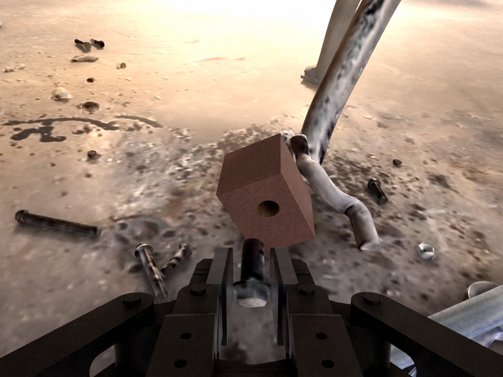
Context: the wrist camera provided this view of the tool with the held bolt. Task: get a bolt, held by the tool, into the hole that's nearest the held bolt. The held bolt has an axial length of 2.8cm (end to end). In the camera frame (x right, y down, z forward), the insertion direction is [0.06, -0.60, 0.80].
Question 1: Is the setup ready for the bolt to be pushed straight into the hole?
No. Tilt the bolt's tail end 17 deg towards the camera, pivoting on its leading end. Shift the bolt 6.4 mm right and 2.0 mm away from the camera. Then slide it straight in.
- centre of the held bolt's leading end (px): (253, 242)
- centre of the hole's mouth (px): (268, 208)
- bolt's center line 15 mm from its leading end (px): (251, 273)
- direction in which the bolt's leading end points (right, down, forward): [0.05, -0.80, 0.59]
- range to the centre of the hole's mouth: 19.0 cm
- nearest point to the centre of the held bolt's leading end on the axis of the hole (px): (266, 246)
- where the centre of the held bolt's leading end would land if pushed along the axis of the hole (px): (256, 205)
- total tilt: 17 deg
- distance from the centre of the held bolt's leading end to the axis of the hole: 6.7 mm
